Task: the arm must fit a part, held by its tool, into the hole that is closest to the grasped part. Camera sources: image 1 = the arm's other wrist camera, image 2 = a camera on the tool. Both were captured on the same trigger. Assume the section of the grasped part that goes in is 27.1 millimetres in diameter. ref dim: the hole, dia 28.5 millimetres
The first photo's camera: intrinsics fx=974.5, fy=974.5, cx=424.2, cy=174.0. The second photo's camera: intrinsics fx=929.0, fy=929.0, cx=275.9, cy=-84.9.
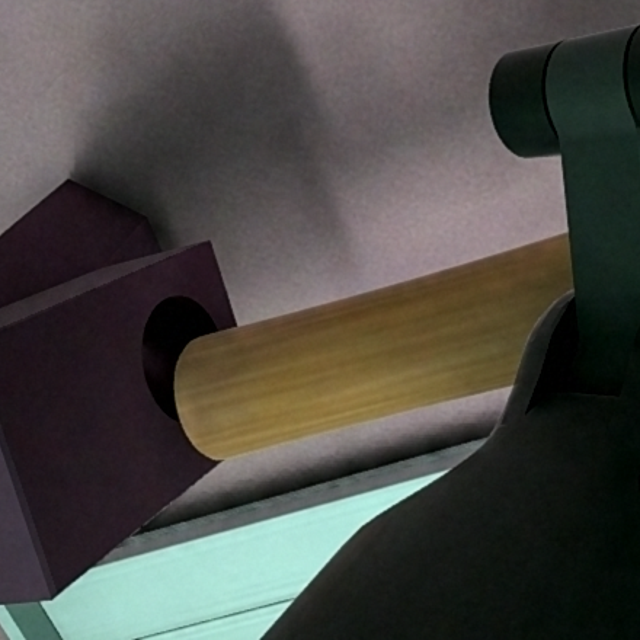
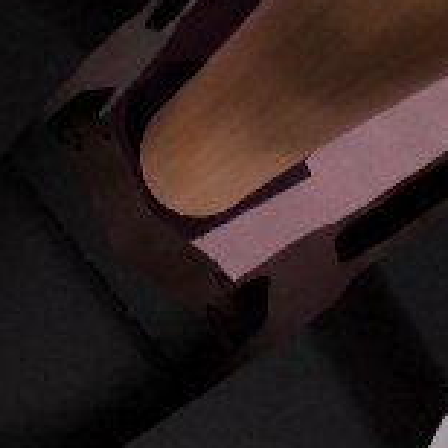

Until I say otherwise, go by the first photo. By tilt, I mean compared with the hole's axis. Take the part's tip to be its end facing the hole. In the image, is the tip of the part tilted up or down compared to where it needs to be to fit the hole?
down
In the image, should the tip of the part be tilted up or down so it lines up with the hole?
up
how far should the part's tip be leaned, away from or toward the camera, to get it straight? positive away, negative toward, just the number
+6°
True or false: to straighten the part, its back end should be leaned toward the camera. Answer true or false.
true
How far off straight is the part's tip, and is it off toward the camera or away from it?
6°, toward the camera
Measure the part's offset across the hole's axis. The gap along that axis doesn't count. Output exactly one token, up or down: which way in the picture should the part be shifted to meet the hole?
up
